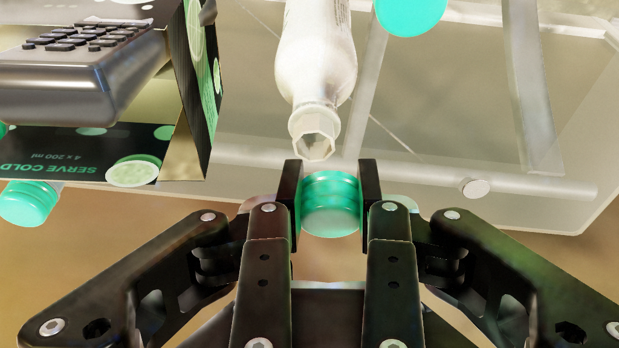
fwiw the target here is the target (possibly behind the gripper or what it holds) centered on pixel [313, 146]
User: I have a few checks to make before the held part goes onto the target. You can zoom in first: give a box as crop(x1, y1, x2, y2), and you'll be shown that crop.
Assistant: crop(250, 60, 440, 250)
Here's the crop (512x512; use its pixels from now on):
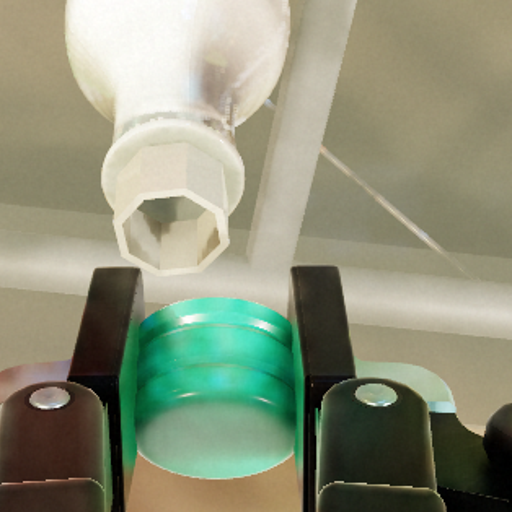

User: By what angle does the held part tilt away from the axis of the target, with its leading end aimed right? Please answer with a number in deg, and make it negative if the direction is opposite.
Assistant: 0.2

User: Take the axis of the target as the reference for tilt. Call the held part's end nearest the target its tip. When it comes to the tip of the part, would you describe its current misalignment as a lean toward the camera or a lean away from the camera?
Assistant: Toward

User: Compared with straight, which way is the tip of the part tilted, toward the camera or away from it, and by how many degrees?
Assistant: Toward the camera, 9.6°

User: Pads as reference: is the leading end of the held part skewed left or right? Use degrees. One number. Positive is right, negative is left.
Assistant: -0.5

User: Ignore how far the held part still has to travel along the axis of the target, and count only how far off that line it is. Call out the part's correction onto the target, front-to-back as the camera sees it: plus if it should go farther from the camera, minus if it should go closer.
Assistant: +3 mm

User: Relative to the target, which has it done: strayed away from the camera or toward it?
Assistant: toward
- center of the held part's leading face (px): (215, 345)
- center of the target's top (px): (171, 234)
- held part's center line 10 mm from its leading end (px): (215, 402)
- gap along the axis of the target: 30 mm
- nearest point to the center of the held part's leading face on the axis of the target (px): (167, 360)
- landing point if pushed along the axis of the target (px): (213, 219)
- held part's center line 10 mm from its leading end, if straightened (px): (216, 395)
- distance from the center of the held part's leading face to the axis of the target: 8 mm
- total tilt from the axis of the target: 9.6 deg
